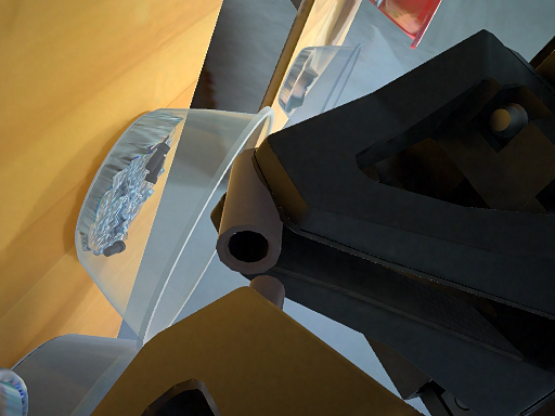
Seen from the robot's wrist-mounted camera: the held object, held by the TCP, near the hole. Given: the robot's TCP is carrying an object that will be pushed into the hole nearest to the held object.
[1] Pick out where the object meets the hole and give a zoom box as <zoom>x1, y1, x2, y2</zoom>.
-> <zoom>200, 190, 360, 350</zoom>
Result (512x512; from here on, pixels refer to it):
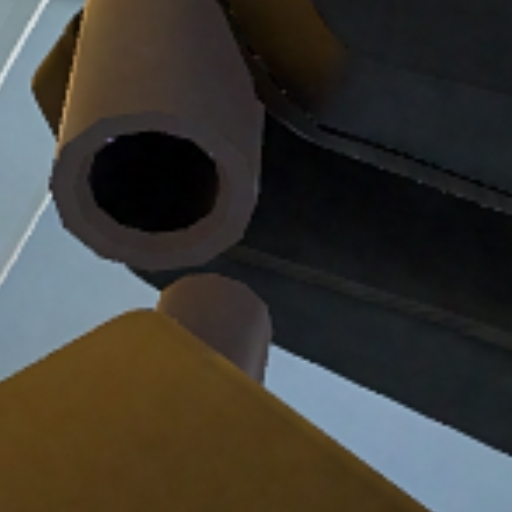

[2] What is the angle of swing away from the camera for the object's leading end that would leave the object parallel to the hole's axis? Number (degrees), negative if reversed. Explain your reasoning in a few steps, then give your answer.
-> If it were straight, the object would be seen about 41° from end-on
It's seen about 38° from end-on
Its rear end leans 41 - 38 = 3° nearer to the camera, so its leading end points further from the camera
=> -3

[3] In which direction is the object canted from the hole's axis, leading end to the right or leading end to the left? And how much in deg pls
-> right, 7°

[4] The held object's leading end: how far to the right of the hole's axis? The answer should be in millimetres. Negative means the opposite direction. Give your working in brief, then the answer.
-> Leading end at [212, 322], hole at [153, 192]
Gap along the axis ≈ 7.7 mm
Pushed straight in, it lands at [224, 199]
Its miss has a component of 72.1 px to the right
Scale that way ≈ 24.39 px/mm
Offset = 72.1 / 24.39 = 3.0 mm
=> +3.0
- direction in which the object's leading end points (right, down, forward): [0.16, -0.48, 0.86]
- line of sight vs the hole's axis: 38°
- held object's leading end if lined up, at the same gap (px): [135, 315]
